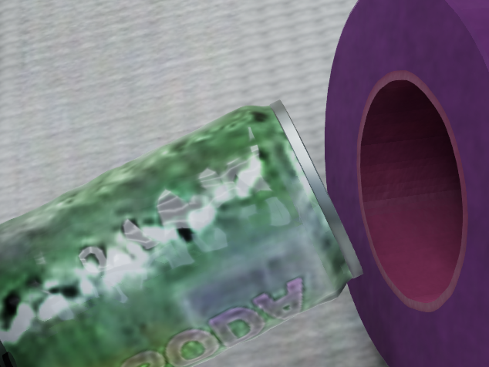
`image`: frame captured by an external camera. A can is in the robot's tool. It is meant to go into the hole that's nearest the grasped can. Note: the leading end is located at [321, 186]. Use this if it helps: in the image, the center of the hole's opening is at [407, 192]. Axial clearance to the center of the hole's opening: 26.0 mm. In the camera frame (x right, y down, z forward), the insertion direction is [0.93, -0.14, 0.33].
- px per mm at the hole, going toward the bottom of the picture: 3.6
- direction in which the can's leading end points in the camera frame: [0.90, -0.43, -0.04]
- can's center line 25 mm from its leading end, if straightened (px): [233, 198]
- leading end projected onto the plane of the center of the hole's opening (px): [408, 175]
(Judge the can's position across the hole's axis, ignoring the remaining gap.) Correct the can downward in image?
Yes
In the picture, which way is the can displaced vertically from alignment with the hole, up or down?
Up
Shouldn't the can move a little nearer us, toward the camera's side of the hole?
No
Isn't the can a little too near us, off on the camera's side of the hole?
Yes
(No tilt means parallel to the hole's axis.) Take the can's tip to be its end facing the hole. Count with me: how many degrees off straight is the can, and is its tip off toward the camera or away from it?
20 degrees, toward the camera.
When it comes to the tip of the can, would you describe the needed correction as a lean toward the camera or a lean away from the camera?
Away
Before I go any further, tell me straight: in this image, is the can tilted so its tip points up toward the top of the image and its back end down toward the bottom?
Yes
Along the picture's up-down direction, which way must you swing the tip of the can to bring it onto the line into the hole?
Downward
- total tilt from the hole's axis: 27 deg
